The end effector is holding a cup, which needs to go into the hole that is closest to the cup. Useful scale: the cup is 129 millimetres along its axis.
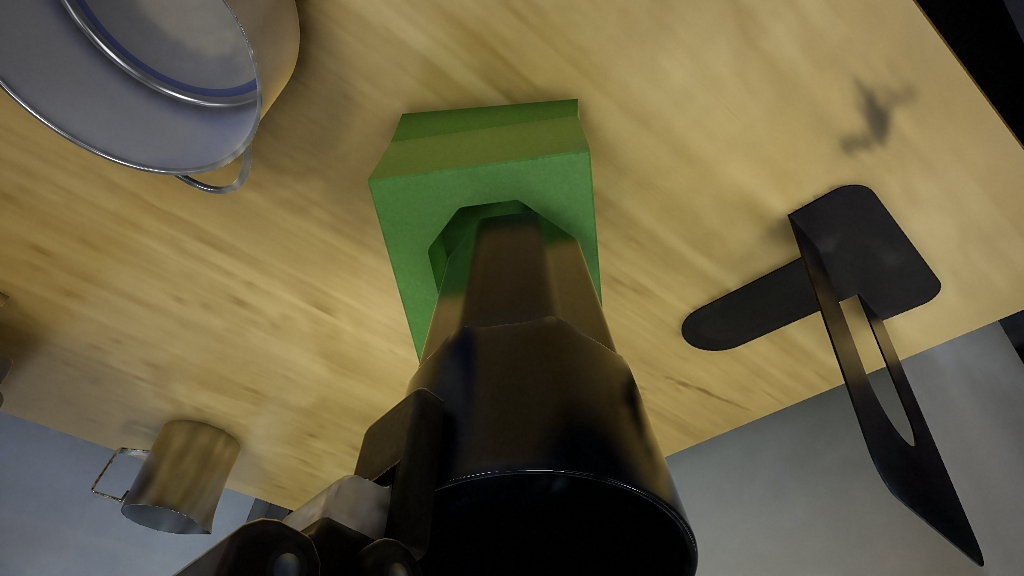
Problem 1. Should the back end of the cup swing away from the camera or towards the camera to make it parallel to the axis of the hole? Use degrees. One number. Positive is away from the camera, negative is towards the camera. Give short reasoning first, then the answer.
Leading end at x=516, y=269
50 mm back along its center line: x=519, y=349
If it were straight, that would be at x=517, y=341
The difference has a component of 8.1 px away from the camera
At about 2.4 px/mm, that's 8.1 / 2.4 = 3.4 mm
Its back end leans asin(3.4 / 50) = 4° that way, so its leading end points towards the camera
=> -4

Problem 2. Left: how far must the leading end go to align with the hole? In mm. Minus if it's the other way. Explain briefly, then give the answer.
Leading end at x=516, y=269, hole at x=499, y=266
Gap along the axis ≈ 14.7 mm
Pushed straight in, it lands at x=516, y=252
Its miss has a component of 16.4 px right
Scale that way ≈ 2.31 px/mm
Offset = 16.4 / 2.31 = 7.1 mm
=> 7.1

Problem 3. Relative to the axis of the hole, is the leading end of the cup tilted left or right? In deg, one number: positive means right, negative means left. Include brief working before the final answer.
Leading end at x=516, y=269
50 mm back along its center line: x=519, y=349
If it were straight, that would be at x=517, y=341
The difference has a component of 2.5 px right
At about 2.97 px/mm, that's 2.5 / 2.97 = 0.8 mm
Its back end leans asin(0.8 / 50) = 1° that way, so its leading end points left
=> -1

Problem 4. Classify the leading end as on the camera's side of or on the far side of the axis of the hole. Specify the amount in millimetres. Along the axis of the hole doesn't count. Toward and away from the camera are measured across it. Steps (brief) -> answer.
Leading end at x=516, y=269, hole at x=499, y=266
Gap along the axis ≈ 14.7 mm
Pushed straight in, it lands at x=516, y=252
Its miss has a component of 13.6 px towards the camera
Scale that way ≈ 2.04 px/mm
Offset = 13.6 / 2.04 = 6.7 mm
=> Camera's side, 6.7 mm
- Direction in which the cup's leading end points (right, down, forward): [-0.01, -0.57, 0.82]
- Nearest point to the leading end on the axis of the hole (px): x=499, y=283
